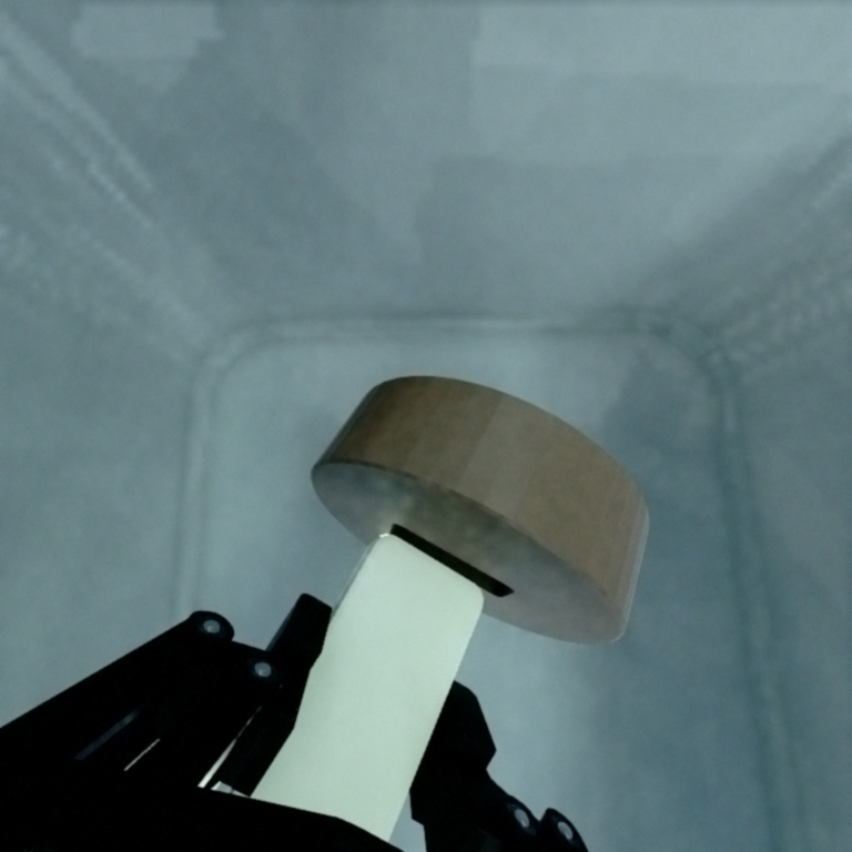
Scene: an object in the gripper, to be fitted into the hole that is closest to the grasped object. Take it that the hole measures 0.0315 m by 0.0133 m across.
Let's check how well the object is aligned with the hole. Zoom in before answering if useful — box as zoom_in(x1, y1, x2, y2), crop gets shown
zoom_in(140, 370, 600, 830)
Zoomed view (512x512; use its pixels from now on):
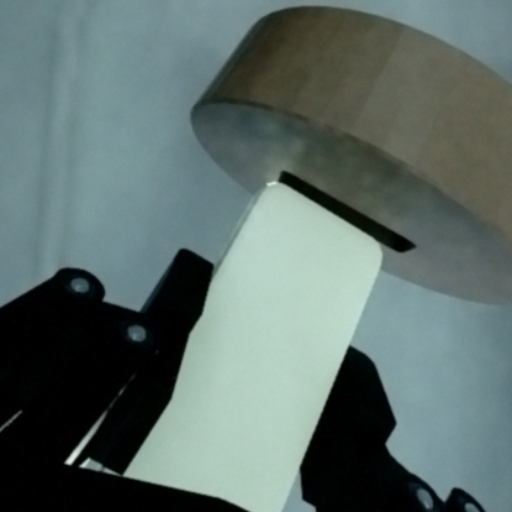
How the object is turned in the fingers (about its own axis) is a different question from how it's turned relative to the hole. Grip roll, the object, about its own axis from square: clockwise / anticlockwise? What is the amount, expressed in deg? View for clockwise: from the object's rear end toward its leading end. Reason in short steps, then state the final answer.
Across its leading end, its midline runs from (269, 180) to (377, 245)
Square in the fingers, that would run from (270, 179) to (375, 245)
So it's rolled about 3° anticlockwise
=> Anticlockwise, 3°
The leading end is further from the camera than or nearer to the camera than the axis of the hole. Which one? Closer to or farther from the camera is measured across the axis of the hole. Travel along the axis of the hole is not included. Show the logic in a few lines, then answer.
Leading end at (323, 212), hole at (343, 212)
Gap along the axis ≈ 0.8 mm
Pushed straight in, it lands at (325, 209)
Its miss has a component of 5.7 px further from the camera
Scale that way ≈ 1.15 px/mm
Offset = 5.7 / 1.15 = 5.0 mm
=> Further
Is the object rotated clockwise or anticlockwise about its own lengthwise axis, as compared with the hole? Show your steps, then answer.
Across its leading end, its midline runs from (269, 180) to (377, 245)
Matched to the hole, that would run from (268, 181) to (379, 244)
So it's rolled about 8° clockwise
=> Clockwise
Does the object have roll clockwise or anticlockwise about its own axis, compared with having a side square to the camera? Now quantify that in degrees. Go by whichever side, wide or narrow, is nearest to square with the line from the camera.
Clockwise, 12°
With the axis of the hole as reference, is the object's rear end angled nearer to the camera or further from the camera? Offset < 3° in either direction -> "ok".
ok
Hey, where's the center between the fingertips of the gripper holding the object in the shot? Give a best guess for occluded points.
(254, 351)
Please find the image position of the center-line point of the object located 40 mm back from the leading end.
(225, 412)
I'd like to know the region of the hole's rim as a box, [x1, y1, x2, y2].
[276, 168, 420, 253]
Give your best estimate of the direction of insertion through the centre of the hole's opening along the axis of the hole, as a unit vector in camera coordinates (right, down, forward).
[0.45, -0.75, 0.48]
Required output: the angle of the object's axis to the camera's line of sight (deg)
77°
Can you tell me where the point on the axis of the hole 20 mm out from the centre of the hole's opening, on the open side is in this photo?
(298, 306)
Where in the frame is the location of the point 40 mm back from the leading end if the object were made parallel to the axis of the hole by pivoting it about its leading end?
(224, 412)
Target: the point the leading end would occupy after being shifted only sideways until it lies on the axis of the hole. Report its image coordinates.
(341, 216)
